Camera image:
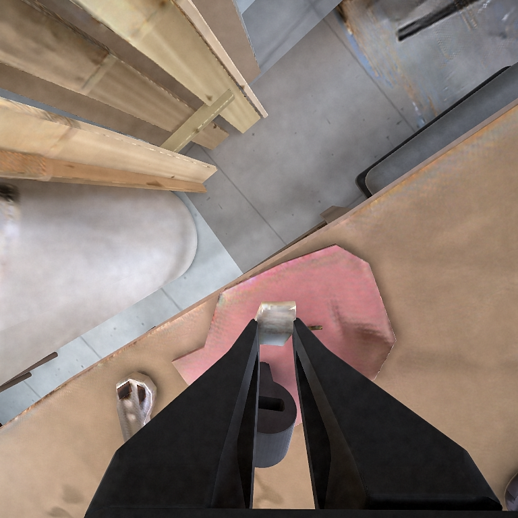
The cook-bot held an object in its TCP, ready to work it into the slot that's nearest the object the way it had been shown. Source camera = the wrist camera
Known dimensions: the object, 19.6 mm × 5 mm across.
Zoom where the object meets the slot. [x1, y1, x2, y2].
[150, 280, 370, 500]
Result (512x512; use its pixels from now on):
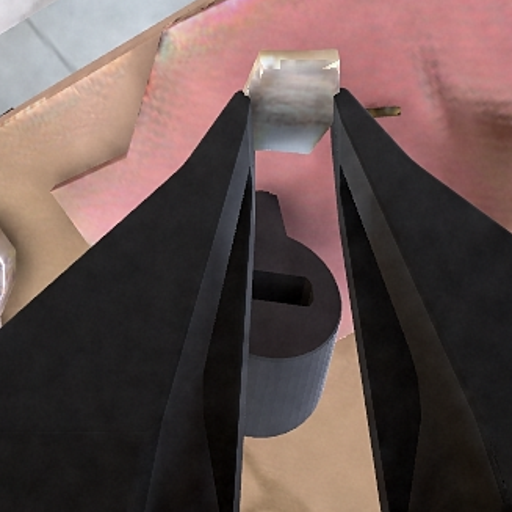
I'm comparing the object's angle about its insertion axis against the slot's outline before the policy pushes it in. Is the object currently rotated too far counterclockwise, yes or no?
Yes.
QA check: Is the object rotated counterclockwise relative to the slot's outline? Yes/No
Yes
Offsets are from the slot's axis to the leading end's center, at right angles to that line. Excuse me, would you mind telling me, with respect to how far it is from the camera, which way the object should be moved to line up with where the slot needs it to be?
Farther from the camera
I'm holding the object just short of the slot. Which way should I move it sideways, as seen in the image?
Right.
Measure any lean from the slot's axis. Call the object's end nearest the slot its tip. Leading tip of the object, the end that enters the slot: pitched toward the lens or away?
Away
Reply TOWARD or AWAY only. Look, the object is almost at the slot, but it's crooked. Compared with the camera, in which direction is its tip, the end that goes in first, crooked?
AWAY
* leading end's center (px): [280, 145]
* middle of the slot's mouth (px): [266, 285]
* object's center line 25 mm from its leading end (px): [301, 59]
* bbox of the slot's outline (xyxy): [217, 264, 314, 307]
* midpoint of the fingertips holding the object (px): [291, 113]
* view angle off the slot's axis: 45°
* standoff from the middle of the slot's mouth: 44.3 mm
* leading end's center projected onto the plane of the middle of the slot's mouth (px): [247, 312]
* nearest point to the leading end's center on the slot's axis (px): [298, 126]
